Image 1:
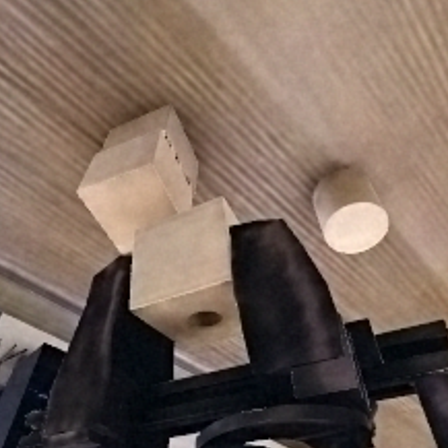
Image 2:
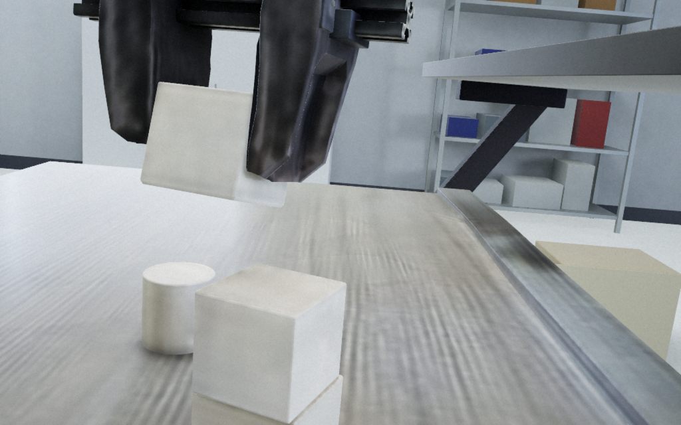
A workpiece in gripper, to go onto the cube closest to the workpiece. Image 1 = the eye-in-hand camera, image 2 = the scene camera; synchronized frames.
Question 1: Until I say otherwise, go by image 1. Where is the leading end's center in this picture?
(199, 241)
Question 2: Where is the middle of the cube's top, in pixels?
(135, 213)
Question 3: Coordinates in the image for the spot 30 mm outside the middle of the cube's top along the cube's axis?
(119, 271)
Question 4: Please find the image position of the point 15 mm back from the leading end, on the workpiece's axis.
(201, 281)
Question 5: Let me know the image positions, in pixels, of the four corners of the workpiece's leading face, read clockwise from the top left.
(131, 228), (222, 193), (259, 252), (181, 277)
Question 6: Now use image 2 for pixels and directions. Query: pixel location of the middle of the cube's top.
(274, 285)
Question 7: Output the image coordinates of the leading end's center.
(215, 196)
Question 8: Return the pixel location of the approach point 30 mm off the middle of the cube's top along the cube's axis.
(281, 173)
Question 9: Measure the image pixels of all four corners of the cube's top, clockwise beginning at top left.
(192, 290), (256, 262), (348, 282), (296, 316)
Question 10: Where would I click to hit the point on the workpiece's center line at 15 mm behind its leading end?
(224, 143)
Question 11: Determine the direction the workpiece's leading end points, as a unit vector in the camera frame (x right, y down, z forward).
[-0.18, 0.98, 0.00]
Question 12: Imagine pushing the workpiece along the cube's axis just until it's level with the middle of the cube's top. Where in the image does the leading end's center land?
(212, 264)
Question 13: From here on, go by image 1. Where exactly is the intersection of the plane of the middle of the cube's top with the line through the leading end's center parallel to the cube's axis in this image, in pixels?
(201, 205)
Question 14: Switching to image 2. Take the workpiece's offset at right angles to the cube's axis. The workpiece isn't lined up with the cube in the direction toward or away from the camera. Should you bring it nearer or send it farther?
Nearer
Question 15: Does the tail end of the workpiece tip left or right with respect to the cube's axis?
Right
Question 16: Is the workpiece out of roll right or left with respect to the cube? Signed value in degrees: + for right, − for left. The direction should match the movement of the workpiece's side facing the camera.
3.4
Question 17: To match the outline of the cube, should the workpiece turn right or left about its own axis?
Left
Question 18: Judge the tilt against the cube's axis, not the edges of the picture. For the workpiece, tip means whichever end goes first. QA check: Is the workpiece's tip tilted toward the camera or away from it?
The tip is tilted 11.1° toward the camera.
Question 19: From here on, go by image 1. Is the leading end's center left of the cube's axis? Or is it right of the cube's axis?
Right
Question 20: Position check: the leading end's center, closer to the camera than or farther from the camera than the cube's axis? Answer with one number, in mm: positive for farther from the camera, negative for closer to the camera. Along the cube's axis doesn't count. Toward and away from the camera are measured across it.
-8.7
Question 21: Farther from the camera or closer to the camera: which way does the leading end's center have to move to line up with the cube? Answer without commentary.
Farther
